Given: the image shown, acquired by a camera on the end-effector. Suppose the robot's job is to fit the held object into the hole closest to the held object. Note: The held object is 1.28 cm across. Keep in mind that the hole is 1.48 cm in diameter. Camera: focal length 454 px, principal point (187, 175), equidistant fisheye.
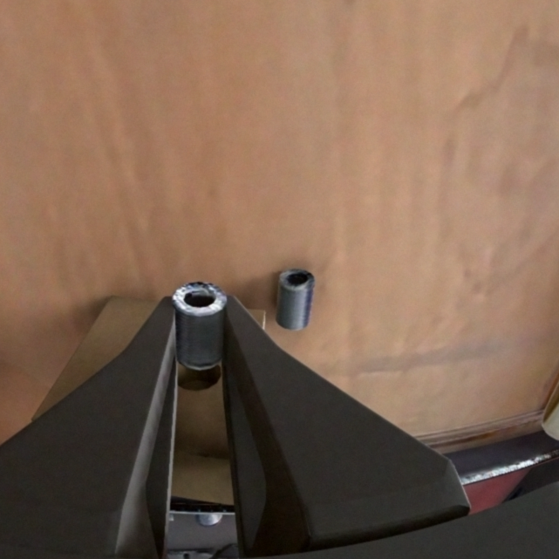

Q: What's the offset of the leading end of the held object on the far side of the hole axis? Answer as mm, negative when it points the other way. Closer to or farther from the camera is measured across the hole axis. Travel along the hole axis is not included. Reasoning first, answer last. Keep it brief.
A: Leading end at (199, 353), hole at (196, 372)
Gap along the axis ≈ 16.1 mm
Pushed straight in, it lands at (201, 394)
Its miss has a component of 22.5 px to the near side
Scale that way ≈ 2.5 px/mm
Offset = 22.5 / 2.5 = 9.0 mm
So: -9.0

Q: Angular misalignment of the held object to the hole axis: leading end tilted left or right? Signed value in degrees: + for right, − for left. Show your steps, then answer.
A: Leading end at (199, 353)
10 mm back along its center line: (199, 324)
If it were straight, that would be at (197, 323)
The difference has a component of 1.4 px right
At about 4.17 px/mm, that's 1.4 / 4.17 = 0.3 mm
Its rear end leans asin(0.3 / 10) = 2° that way, so its leading end points left
So: -2

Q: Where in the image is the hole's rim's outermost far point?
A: (195, 355)

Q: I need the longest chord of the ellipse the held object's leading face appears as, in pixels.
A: 50 px

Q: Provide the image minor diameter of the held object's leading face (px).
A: 35 px

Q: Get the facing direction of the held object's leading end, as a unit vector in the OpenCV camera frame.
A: [0.02, 0.92, 0.39]
